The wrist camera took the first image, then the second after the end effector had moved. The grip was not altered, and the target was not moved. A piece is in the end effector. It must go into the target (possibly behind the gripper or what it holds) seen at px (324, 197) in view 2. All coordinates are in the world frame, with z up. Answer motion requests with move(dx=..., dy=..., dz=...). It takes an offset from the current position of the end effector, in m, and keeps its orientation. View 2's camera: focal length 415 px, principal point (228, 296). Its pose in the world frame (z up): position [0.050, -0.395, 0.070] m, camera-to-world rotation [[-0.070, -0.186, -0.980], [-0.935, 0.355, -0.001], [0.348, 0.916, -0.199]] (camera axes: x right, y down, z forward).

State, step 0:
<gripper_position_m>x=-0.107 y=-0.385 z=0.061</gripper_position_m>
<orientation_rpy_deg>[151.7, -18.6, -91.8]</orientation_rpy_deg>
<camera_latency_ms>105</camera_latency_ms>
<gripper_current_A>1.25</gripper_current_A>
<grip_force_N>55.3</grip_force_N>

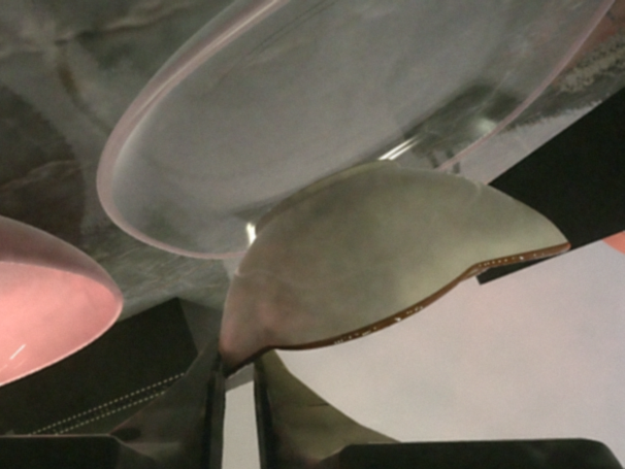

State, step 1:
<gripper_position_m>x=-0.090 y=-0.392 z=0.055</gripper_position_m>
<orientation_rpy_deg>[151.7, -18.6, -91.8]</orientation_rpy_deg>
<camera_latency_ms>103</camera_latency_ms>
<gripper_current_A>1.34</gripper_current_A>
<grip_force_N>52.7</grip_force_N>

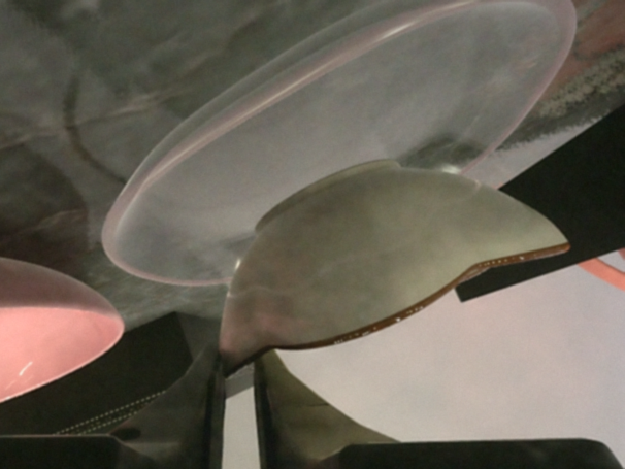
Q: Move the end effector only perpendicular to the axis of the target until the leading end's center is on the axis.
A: move(dx=-0.007, dy=-0.003, dz=0.000)
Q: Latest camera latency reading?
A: 103 ms
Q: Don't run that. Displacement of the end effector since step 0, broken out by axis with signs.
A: x=0.017 y=-0.007 z=-0.006
